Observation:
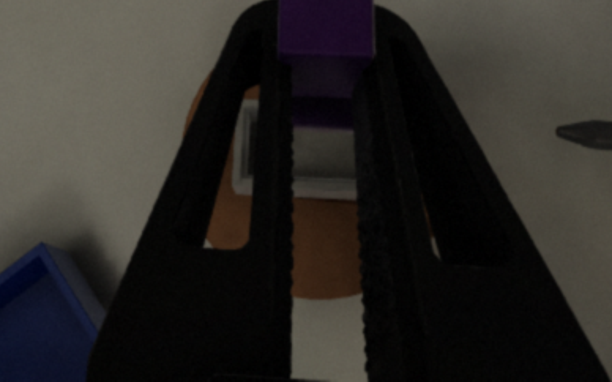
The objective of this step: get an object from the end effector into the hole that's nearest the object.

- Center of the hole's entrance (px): [313, 156]
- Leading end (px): [305, 155]
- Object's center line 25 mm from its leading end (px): [308, 137]
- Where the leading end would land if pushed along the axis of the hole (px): [306, 154]
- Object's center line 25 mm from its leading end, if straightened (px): [297, 160]
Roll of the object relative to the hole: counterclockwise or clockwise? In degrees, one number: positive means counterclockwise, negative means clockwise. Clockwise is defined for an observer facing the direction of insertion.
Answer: 3.7
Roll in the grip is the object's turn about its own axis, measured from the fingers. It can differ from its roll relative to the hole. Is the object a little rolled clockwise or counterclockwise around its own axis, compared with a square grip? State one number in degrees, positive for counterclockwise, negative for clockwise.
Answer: 0.6
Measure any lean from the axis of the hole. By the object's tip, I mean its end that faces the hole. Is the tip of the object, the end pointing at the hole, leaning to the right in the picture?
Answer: No
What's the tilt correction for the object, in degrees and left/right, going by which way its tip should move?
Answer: 5.9° right
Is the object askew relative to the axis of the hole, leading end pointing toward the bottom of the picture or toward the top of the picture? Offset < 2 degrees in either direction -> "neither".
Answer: Down
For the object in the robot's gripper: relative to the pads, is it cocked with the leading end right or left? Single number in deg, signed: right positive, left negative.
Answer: 1.9
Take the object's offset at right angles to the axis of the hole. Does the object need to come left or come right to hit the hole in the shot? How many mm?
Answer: Right, 2 mm
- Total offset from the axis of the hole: 2 mm
